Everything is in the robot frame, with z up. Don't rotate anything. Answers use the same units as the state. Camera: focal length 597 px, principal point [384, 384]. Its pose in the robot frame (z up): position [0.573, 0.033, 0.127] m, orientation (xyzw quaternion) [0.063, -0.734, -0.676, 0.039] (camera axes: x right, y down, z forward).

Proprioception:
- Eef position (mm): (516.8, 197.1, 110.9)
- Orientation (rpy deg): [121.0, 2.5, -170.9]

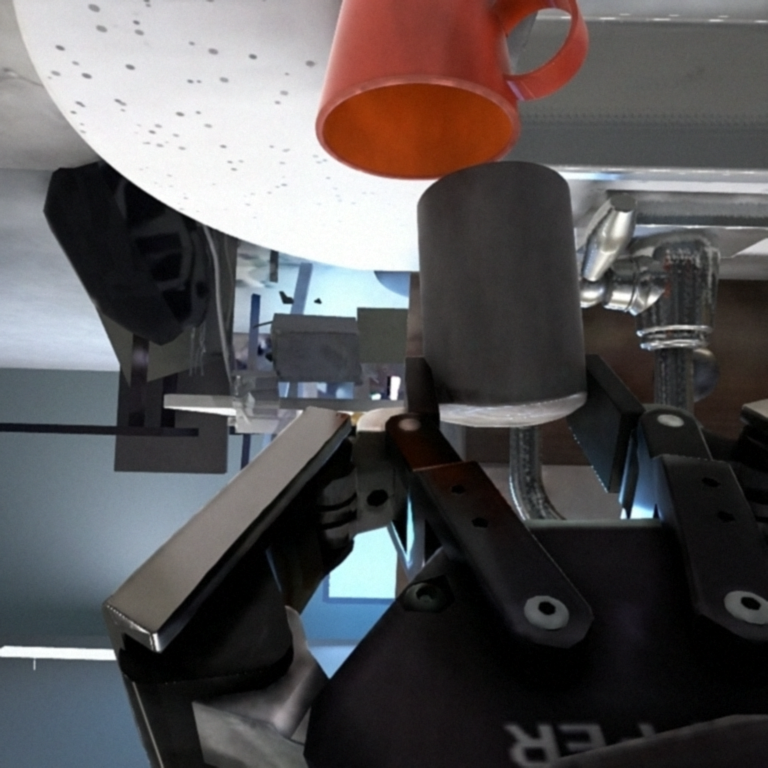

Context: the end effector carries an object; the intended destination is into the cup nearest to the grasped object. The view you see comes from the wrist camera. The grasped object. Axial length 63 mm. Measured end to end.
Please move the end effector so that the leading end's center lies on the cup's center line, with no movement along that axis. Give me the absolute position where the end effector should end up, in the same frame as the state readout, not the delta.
(538.6, 199.3, 110.9)
